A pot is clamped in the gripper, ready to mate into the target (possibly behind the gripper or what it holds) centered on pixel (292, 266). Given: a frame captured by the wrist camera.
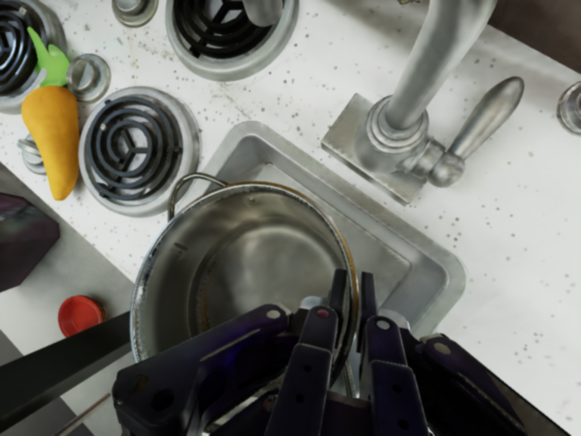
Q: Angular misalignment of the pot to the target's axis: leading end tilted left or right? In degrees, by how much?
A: Right, 6 deg
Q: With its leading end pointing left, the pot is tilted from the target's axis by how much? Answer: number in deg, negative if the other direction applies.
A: -6
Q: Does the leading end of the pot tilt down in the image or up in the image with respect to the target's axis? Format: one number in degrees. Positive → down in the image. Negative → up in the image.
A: 20
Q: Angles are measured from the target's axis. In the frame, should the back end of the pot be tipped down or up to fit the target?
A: down
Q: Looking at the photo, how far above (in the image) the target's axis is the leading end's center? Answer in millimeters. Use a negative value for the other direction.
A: -15
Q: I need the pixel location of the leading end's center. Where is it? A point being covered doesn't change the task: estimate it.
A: [270, 298]
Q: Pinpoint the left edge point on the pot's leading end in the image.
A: [208, 295]
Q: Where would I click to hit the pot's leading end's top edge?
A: [278, 231]
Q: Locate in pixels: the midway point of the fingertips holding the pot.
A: [351, 287]
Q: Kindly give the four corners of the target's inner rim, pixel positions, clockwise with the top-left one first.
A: [247, 129], [455, 275], [341, 415], [158, 259]
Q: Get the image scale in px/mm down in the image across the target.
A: 1.1
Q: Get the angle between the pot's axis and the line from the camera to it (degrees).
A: 20 deg
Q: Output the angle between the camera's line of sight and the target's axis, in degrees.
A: 14 deg
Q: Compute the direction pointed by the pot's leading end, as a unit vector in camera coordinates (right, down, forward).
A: [0.26, 0.36, 0.90]
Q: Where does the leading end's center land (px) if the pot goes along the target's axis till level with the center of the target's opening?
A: [284, 282]
